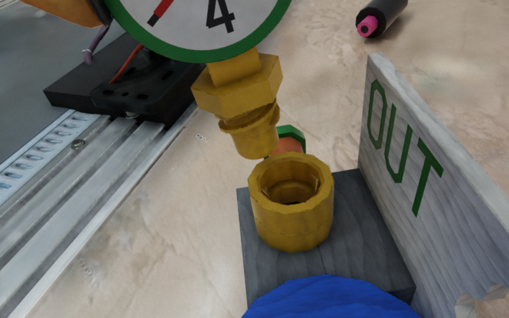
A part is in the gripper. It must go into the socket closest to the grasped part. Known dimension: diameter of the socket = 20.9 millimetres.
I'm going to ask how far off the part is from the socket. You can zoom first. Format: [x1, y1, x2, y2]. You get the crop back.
[150, 0, 410, 260]
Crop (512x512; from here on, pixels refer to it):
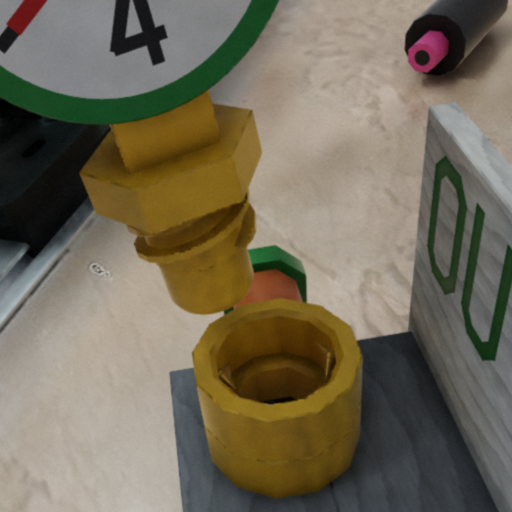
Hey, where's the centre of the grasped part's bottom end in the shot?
[213, 290]
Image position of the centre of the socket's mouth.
[275, 353]
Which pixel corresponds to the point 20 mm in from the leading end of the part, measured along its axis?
[182, 192]
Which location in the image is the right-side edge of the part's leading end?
[254, 281]
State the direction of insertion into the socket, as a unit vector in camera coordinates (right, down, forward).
[0.13, 0.74, 0.66]
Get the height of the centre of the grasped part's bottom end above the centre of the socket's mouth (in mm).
10.2
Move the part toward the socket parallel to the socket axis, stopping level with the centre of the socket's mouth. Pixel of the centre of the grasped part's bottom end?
[220, 333]
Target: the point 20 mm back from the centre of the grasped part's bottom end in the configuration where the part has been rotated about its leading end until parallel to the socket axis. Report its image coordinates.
[198, 192]
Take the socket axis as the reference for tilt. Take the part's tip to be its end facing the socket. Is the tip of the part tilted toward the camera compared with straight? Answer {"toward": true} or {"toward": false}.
{"toward": true}
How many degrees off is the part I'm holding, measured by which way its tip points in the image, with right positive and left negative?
7.4°
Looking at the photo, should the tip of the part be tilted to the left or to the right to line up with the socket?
To the left.
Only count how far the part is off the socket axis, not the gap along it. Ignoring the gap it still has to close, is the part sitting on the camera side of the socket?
No
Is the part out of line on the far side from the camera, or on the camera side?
On the far side from the camera, 6.8 mm.
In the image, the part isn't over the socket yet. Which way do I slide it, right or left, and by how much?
Right, 9.3 mm
